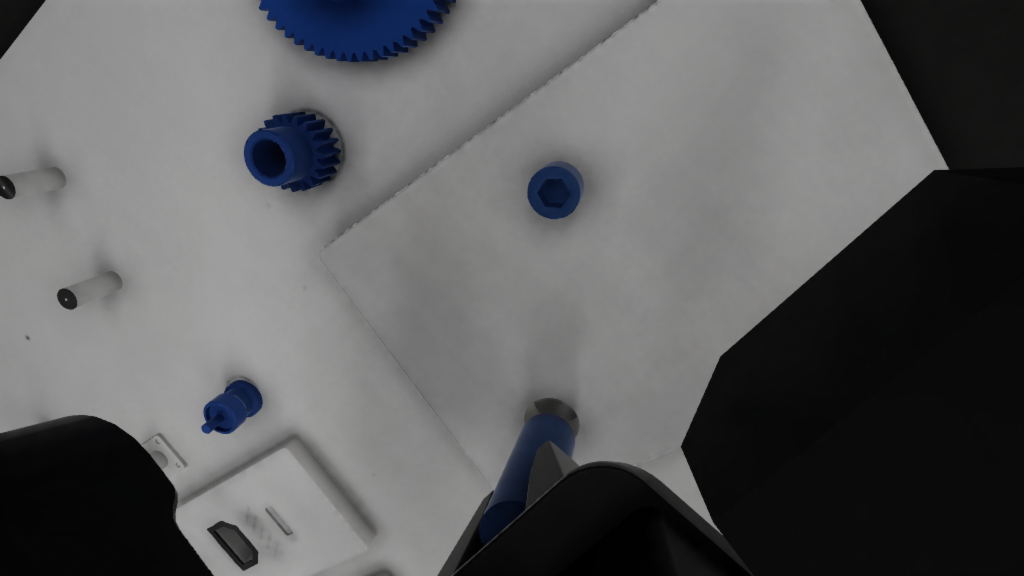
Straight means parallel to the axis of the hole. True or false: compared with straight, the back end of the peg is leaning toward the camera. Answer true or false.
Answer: true
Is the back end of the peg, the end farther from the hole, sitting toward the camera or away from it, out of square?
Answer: Toward the camera
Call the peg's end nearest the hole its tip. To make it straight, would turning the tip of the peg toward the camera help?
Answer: Yes
